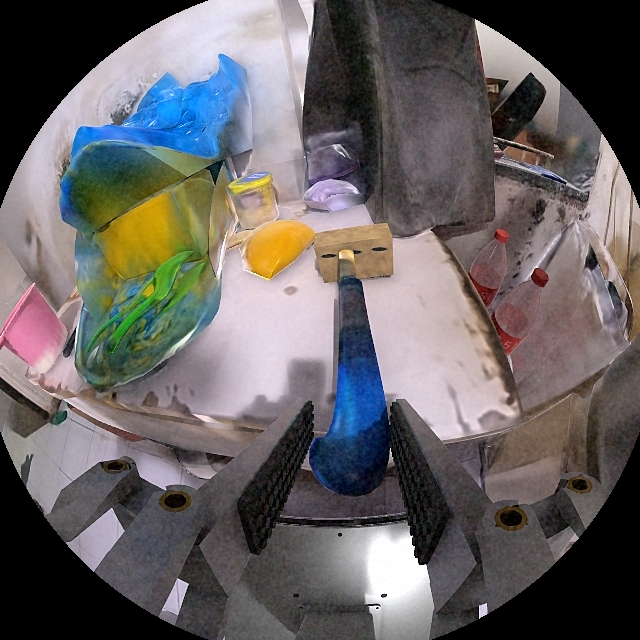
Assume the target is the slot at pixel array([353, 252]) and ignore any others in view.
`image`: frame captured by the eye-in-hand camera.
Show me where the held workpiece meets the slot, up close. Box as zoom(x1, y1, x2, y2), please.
zoom(300, 210, 400, 310)
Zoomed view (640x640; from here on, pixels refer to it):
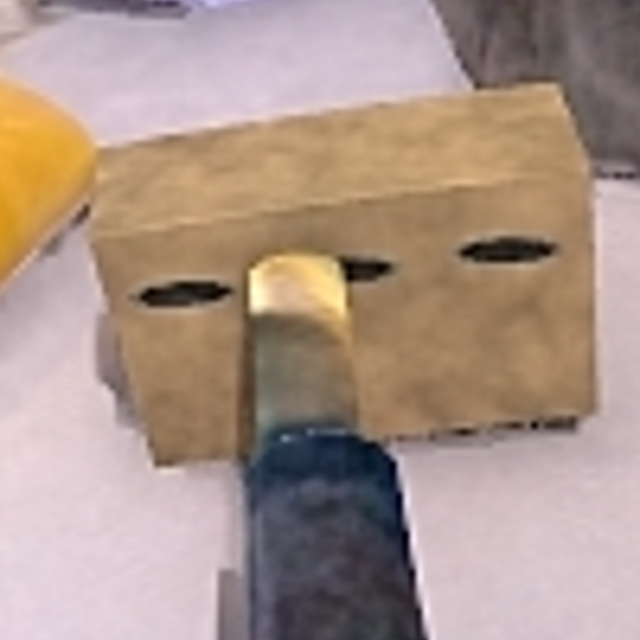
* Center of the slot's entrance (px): [344, 271]
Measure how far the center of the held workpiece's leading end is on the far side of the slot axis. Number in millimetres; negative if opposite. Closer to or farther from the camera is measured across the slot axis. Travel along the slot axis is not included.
-5.1
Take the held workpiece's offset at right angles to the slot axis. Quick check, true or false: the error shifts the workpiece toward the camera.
True
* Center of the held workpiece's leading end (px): [294, 255]
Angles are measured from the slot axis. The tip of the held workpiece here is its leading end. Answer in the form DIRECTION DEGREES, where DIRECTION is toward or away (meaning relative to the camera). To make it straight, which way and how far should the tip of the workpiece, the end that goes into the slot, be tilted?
toward 3
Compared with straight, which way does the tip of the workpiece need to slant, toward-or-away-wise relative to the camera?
Toward the camera
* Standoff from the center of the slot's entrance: 2.4 mm
